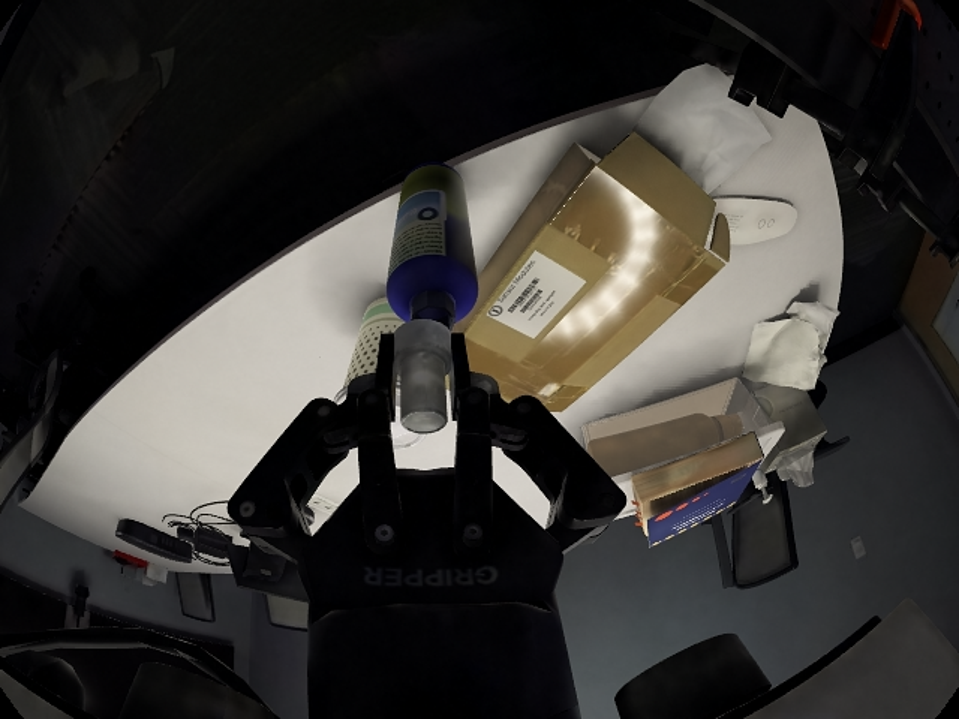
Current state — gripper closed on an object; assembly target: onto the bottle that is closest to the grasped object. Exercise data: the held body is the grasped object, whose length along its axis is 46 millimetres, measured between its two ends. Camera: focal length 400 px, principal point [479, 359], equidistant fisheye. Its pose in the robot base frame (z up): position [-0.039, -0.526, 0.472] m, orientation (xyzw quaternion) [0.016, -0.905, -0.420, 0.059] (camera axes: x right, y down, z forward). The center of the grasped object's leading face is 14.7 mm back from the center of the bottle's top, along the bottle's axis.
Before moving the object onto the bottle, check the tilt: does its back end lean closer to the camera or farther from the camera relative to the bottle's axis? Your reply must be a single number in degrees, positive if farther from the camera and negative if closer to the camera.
0
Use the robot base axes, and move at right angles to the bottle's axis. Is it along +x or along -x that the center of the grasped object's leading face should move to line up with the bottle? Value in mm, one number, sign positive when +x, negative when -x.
-5.0
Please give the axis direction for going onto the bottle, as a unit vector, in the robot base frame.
[0.00, 0.00, -1.00]
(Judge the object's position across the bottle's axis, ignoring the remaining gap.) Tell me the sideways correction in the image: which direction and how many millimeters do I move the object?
Right, 5.1 mm
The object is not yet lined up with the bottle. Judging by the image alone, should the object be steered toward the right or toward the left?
Toward the right
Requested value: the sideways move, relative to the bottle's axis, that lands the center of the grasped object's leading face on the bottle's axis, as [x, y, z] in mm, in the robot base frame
[-5.0, 2.7, 0.0]
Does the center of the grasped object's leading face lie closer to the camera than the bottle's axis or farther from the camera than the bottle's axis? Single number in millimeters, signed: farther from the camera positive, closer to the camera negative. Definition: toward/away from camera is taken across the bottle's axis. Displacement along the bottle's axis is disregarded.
-2.6
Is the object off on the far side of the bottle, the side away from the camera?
No
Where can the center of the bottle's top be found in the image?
[432, 322]
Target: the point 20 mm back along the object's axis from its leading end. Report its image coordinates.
[423, 373]
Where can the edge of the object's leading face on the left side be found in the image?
[391, 340]
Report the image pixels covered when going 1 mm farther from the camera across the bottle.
1.4
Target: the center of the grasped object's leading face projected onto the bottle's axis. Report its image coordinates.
[433, 343]
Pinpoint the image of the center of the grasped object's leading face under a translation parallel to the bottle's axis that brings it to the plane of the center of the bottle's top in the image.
[422, 318]
